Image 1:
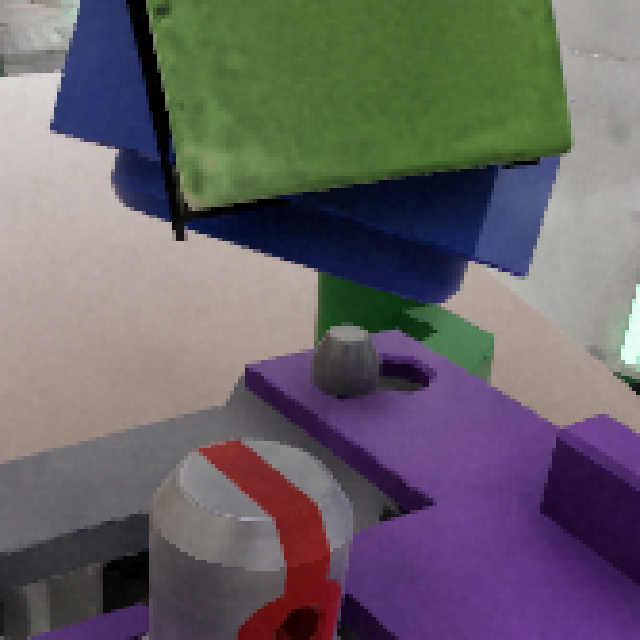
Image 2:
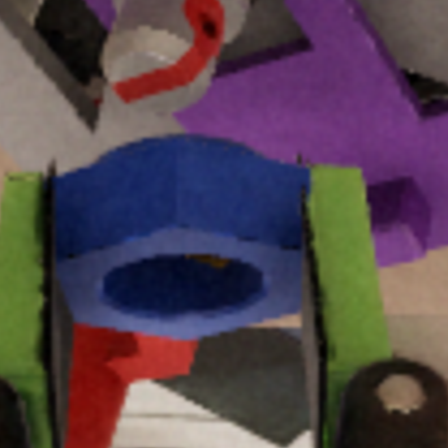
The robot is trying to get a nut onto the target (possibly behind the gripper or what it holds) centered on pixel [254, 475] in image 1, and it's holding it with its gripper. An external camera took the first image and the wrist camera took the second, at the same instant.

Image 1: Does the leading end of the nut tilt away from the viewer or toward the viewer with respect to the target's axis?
toward
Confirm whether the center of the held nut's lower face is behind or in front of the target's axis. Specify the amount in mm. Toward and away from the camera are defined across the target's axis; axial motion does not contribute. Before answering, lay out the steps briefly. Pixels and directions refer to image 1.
Image 1: leading end at (280,249), target at (254,475)
Image 2: leading end at (179,179), target at (149,83)
Let g be the gap along the axis, d the offset away from image 1's camera, and s the offset to the right in image 1
s ≈ 1.3 mm
In image 1 it looks 17.4 mm out along the axis: 0.86 g + 0.52 d = 17.4
In image 2 it looks 8.2 mm across the axis (right is positive): 0.98 d + 0.21 s = 8.2
Solving: g = 15.3 mm, d = 8.1 mm
Answer: behind, 8.1 mm
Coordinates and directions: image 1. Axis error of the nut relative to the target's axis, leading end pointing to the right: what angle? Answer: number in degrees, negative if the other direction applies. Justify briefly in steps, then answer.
Leading end at (280,249)
10 mm back along its center line: (315,124)
If it were straight, that would be at (282,121)
The difference has a component of 33.8 px to the right
At about 13.29 px/mm, that's 33.8 / 13.29 = 2.5 mm
Its back end leans asin(2.5 / 10) = 14° that way, so its leading end points to the left
Answer: -14
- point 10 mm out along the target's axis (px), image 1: (260,356)
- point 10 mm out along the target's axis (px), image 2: (132,132)
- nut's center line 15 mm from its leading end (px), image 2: (182,282)
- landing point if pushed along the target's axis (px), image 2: (204,101)
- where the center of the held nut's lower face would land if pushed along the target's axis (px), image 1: (273,426)
